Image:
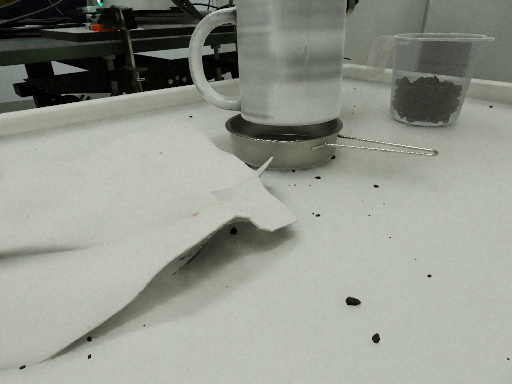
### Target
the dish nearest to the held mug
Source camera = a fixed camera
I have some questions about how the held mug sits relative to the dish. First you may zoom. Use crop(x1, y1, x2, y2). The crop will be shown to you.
crop(170, 0, 370, 200)
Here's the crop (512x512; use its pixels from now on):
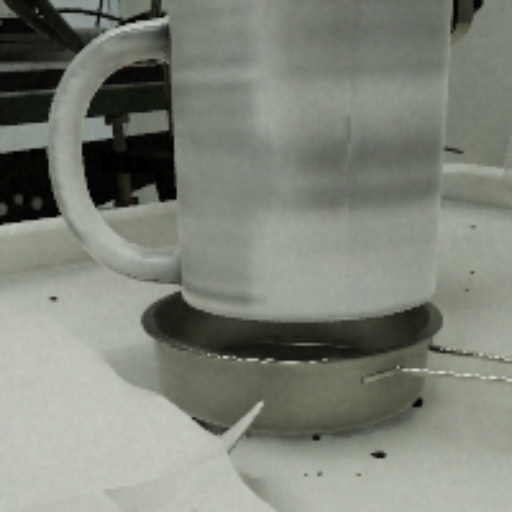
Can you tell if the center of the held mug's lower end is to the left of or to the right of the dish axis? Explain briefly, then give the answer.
Bottom at [306, 293], dish at [290, 311]
Gap along the axis ≈ 5.7 mm
Pushed straight in, it lands at [306, 311]
Its miss has a component of 16.0 px to the right
Scale that way ≈ 3.04 px/mm
Offset = 16.0 / 3.04 = 5.3 mm
So: right
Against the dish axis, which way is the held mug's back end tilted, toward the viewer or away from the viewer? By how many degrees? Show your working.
If it were straight, the held mug would be seen about 75° from end-on
It's seen about 78° from end-on
Its back end leans 78 - 75 = 3° away from the viewer, so its bottom points toward the viewer
So: away, 3°
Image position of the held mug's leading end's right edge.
[433, 291]
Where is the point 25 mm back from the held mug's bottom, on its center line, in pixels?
[307, 214]
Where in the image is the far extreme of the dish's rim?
[292, 277]
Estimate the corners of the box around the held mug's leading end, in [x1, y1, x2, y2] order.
[182, 270, 434, 323]
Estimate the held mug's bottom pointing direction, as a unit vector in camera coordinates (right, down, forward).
[0.03, 0.91, 0.40]
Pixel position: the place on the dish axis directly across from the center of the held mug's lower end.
[290, 294]
